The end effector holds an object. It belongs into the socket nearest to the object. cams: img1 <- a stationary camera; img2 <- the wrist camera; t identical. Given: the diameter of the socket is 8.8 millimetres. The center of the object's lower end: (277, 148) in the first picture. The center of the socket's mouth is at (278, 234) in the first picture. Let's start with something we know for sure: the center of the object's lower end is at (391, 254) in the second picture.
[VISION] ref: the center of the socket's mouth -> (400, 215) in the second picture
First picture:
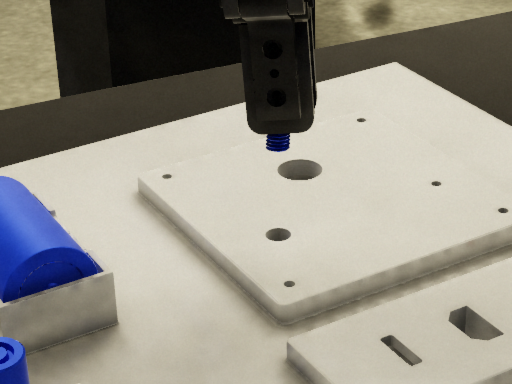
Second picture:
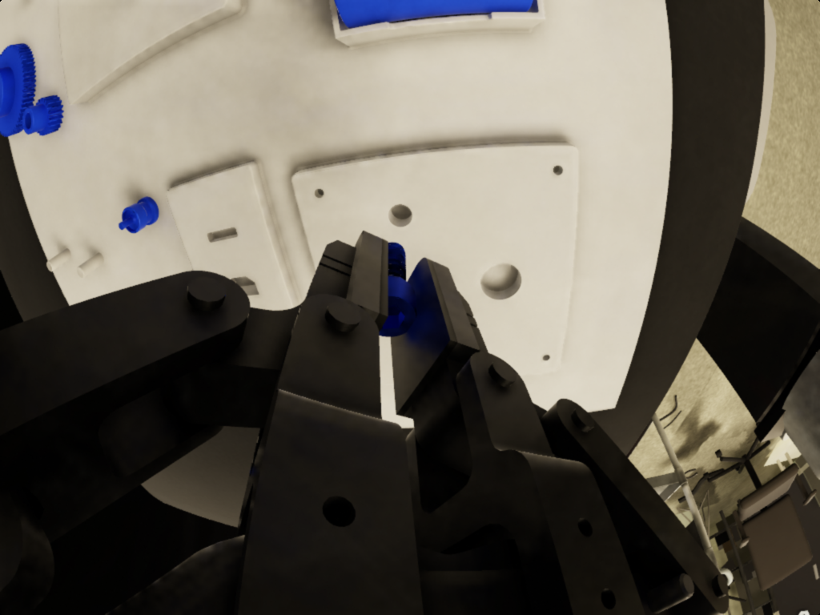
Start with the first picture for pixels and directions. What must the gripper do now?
Swing the object's rear end 4° left and 7° closer to the camera, pivoting on its leading end. Shift the object 1 mm closer to the camera. Then slide it straight in.
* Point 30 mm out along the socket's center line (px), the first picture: (276, 158)
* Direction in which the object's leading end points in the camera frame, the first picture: [-0.04, 0.93, 0.37]
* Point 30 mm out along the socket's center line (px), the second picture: (391, 246)
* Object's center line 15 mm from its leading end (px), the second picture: (390, 283)
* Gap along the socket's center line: 34 mm
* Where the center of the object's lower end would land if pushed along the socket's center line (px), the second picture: (401, 217)
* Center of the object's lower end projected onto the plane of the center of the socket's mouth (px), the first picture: (279, 233)
